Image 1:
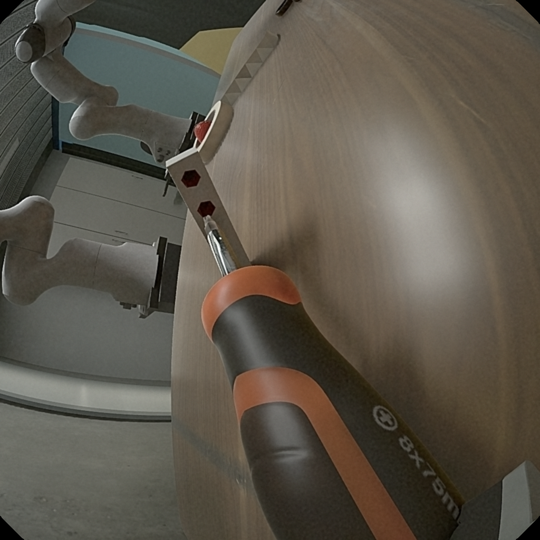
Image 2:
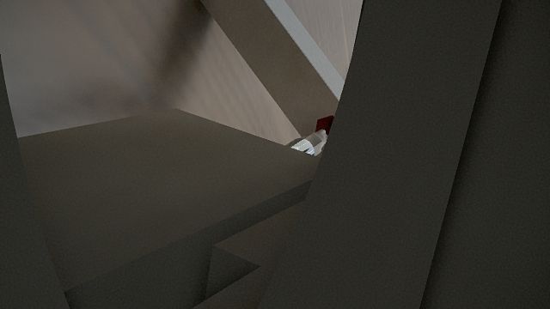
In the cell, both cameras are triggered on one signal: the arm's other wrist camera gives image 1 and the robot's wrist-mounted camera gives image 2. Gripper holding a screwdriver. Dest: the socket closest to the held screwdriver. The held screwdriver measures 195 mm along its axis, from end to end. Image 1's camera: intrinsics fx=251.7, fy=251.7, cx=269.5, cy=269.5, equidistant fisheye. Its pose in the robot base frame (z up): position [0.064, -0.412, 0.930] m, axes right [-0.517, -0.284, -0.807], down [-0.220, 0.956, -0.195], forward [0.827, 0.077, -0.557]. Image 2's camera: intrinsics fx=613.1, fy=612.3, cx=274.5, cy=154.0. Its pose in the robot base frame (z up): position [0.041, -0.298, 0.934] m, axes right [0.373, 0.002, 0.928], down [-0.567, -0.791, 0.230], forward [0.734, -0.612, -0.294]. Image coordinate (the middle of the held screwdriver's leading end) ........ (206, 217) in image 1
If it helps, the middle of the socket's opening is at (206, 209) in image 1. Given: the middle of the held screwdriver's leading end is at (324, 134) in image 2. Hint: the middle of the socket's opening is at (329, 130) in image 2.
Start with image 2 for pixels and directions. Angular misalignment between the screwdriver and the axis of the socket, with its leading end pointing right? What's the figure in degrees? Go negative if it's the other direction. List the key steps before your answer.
Leading end at (324, 134)
10 mm back along its center line: (315, 141)
If it were straight, that would be at (315, 141)
The difference has a component of 0.3 px left
At about 3.0 px/mm, that's 0.3 / 3.0 = 0.1 mm
Its tail end leans asin(0.1 / 10) = 1° that way, so its leading end points right
=> 1
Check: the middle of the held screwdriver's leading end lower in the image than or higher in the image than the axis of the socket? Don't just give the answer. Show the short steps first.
Leading end at (324, 134), socket at (329, 130)
Gap along the axis ≈ 11.3 mm
Pushed straight in, it lands at (333, 127)
Its miss has a component of 2.9 px up in the image
Scale that way ≈ 2.76 px/mm
Offset = 2.9 / 2.76 = 1.1 mm
=> higher
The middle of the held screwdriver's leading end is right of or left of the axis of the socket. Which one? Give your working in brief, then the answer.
Leading end at (324, 134), socket at (329, 130)
Gap along the axis ≈ 11.3 mm
Pushed straight in, it lands at (333, 127)
Its miss has a component of 3.8 px right
Scale that way ≈ 2.75 px/mm
Offset = 3.8 / 2.75 = 1.4 mm
=> right
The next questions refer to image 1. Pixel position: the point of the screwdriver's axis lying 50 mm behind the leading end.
(229, 265)
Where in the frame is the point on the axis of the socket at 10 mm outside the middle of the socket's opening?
(209, 215)
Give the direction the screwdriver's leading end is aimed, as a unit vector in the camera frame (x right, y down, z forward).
[-0.39, -0.56, 0.74]
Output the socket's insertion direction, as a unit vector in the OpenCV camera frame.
[-0.38, -0.55, 0.74]
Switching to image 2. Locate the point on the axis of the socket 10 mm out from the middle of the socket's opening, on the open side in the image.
(321, 136)
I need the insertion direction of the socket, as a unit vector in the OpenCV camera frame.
[0.35, -0.25, 0.91]
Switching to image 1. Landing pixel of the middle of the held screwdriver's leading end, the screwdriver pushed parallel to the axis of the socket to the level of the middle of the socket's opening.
(203, 210)
